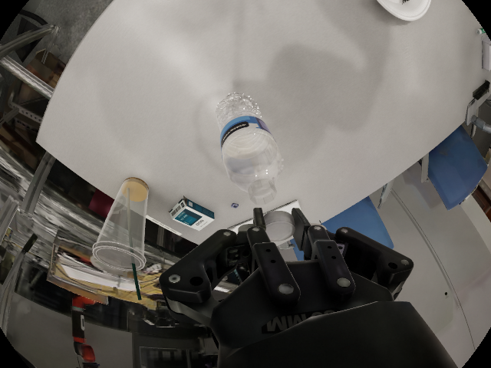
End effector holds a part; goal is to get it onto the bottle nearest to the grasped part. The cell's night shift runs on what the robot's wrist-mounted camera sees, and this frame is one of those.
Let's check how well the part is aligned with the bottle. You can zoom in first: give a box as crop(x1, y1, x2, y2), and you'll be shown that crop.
crop(220, 140, 320, 240)
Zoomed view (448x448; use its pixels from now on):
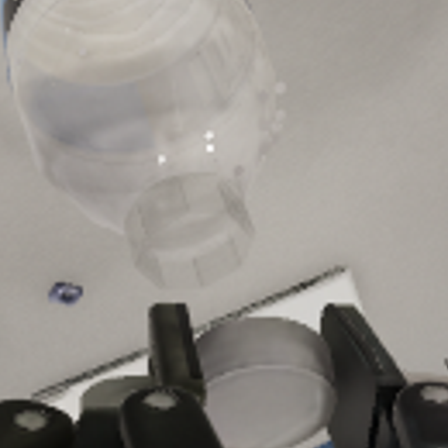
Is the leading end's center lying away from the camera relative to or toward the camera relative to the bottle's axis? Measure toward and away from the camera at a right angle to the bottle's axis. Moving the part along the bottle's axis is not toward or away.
away
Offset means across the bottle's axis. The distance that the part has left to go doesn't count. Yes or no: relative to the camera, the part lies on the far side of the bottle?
Yes
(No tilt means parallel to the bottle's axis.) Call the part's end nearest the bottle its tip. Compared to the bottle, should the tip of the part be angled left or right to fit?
Left.
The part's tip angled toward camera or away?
away
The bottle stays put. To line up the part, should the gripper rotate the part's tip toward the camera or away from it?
Rotate the tip 6° toward the camera.
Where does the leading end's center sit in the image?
(253, 364)
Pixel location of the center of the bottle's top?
(195, 250)
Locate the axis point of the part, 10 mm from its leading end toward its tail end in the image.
(259, 406)
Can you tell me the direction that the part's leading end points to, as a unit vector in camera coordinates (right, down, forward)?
[0.00, -0.65, 0.76]
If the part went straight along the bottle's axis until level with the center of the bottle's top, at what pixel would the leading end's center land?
(229, 288)
